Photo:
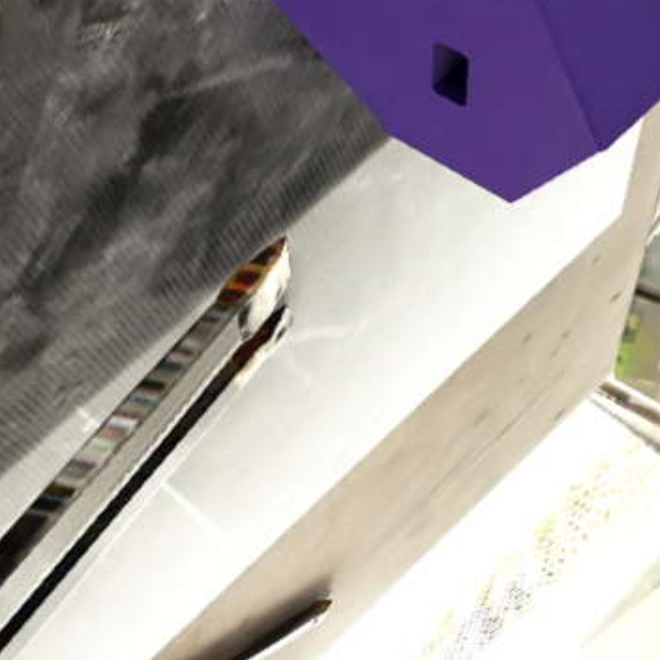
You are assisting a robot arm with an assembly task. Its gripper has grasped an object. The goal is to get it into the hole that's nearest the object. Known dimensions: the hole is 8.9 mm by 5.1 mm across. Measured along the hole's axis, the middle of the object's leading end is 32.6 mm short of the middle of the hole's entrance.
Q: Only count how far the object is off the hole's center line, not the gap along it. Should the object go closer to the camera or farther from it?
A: Farther

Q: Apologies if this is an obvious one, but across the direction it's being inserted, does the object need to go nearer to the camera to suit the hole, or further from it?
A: further

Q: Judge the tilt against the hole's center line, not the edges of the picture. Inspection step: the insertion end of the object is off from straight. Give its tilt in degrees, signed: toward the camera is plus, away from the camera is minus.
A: -6.0°

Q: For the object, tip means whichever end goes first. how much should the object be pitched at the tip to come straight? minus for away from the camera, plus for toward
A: +6.0°

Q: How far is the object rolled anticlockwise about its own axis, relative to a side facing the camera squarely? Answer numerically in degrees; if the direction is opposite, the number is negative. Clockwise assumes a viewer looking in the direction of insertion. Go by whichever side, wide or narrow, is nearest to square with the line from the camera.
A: 28.6
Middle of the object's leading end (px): (287, 254)
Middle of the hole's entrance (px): (449, 74)
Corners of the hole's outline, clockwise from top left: (433, 39), (469, 57), (465, 108), (431, 90)
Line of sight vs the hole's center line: 57.0 degrees
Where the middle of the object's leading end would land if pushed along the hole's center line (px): (480, 81)
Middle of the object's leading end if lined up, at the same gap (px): (260, 242)
